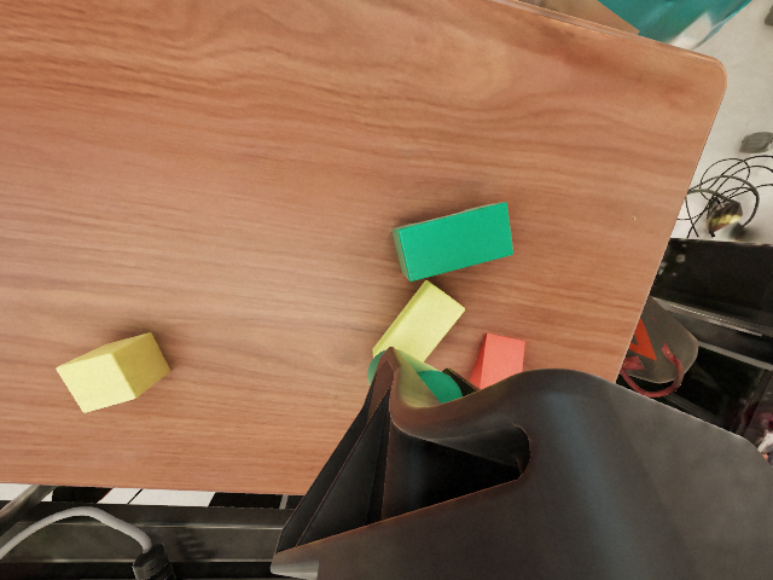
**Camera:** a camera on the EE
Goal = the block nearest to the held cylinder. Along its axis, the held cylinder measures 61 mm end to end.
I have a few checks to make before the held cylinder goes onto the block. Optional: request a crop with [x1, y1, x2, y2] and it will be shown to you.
[250, 240, 550, 540]
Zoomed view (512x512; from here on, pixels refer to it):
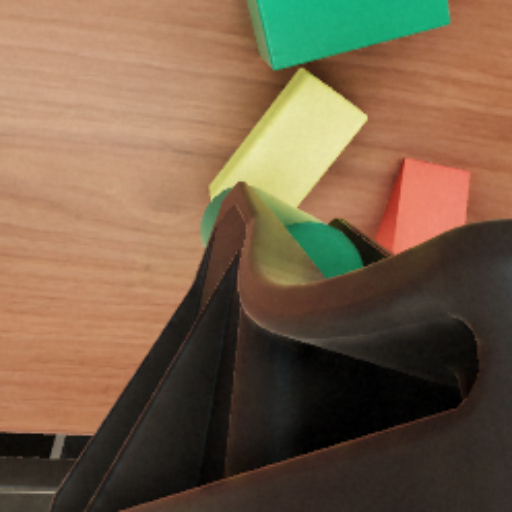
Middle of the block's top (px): (289, 161)
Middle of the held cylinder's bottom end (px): (241, 227)
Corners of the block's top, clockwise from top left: (310, 73), (370, 118), (270, 242), (208, 203)
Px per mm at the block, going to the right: 2.7
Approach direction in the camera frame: [-0.09, -0.23, 0.97]
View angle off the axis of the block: 25.8°
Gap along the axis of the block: 9 mm
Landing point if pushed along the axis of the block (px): (238, 213)

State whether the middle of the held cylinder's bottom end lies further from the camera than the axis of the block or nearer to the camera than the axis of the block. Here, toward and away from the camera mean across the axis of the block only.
Further

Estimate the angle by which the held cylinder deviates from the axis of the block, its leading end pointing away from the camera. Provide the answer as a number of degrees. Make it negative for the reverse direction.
12.5

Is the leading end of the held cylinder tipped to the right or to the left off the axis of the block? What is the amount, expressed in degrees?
13.1° left

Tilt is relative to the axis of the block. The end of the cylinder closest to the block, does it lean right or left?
It leans left.
